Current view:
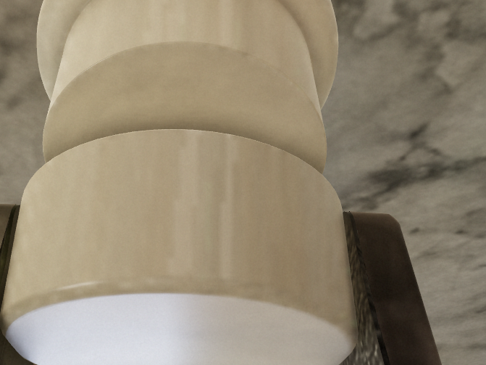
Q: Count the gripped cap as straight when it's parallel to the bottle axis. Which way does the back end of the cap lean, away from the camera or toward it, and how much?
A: Away from the camera, 10 degrees.
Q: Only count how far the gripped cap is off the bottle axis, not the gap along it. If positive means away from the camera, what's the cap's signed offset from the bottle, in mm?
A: +5.7 mm
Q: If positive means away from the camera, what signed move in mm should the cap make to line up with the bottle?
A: -5.7 mm
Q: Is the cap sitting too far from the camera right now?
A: Yes
